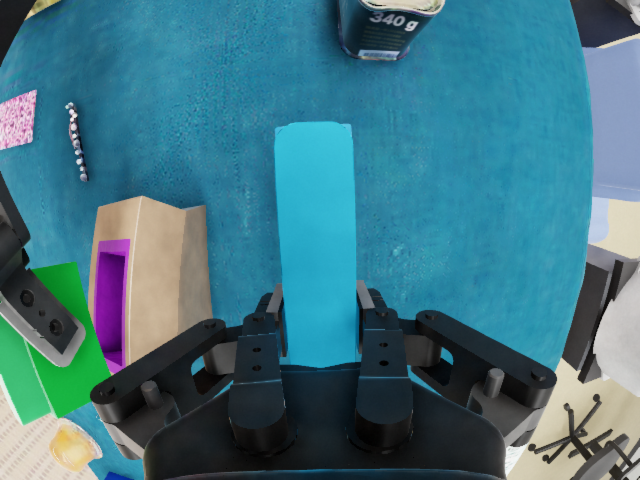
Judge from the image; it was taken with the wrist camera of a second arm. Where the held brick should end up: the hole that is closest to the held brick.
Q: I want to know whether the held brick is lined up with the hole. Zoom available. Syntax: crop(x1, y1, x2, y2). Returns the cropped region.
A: crop(0, 160, 300, 460)
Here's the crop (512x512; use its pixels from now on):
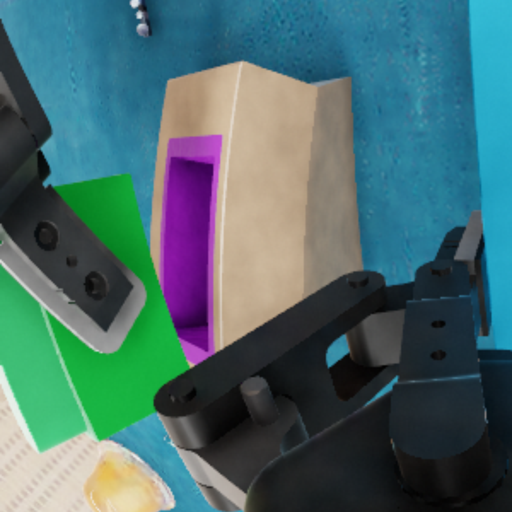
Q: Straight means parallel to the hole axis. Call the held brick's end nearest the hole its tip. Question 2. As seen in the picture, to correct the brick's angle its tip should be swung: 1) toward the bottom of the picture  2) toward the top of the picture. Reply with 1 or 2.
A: 1
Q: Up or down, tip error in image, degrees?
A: Up 16°
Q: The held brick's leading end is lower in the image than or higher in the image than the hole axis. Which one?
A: Lower
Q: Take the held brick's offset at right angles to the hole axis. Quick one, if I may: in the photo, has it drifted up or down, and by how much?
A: Down, 12.0 mm
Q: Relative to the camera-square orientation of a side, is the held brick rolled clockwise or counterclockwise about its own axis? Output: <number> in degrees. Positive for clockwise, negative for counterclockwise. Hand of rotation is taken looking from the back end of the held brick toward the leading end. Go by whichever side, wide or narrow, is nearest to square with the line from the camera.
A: 5
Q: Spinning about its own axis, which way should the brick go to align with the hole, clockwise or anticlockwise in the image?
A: It should go clockwise.
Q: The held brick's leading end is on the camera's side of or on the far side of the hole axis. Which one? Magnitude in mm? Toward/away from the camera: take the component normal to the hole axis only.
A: Camera's side, 23.0 mm
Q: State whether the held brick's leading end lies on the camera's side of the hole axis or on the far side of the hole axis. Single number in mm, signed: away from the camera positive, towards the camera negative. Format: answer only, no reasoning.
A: -23.0
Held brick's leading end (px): (139, 286)
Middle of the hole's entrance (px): (184, 249)
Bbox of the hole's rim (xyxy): [164, 156, 215, 353]
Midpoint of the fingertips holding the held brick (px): (87, 306)
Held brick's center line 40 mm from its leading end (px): (23, 326)
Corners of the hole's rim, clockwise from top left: (170, 156), (215, 156), (209, 353), (164, 329)
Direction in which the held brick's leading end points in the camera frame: [0.32, -0.10, 0.94]
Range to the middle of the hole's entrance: 20.0 cm
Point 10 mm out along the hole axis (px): (160, 248)
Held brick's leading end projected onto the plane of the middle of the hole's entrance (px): (217, 285)
